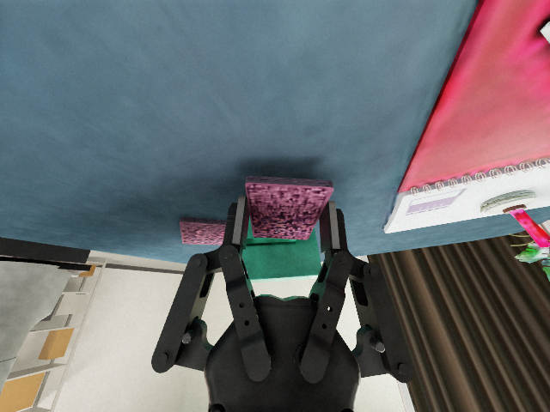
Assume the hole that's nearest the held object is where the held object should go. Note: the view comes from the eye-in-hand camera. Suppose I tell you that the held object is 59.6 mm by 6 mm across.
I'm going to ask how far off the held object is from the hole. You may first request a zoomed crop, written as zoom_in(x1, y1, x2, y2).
zoom_in(210, 130, 340, 260)
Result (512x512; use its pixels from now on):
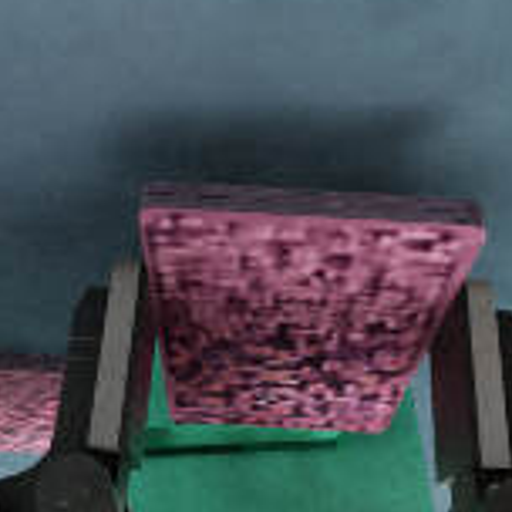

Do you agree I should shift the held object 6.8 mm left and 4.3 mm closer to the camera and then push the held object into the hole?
Not yet. Tilt the held object's rear end 4° right and 4° closer to the camera, pivoting on its leading end. Turn it 7° counterclockwise, as seen from its rear end. Then make that move, and guide it straight in.
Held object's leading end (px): [277, 417]
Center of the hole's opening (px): [246, 437]
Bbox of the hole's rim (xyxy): [137, 418, 353, 458]
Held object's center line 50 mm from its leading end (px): [293, 325]
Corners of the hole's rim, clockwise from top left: [137, 427], [349, 418], [353, 447], [137, 458]
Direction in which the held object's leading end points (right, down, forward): [-0.04, 0.55, 0.84]

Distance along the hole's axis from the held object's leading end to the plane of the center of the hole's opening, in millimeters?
Unclear at this size: roughly 10 to 31 mm. A closer look would help.
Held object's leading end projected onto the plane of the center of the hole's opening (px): [272, 431]
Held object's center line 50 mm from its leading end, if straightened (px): [304, 344]
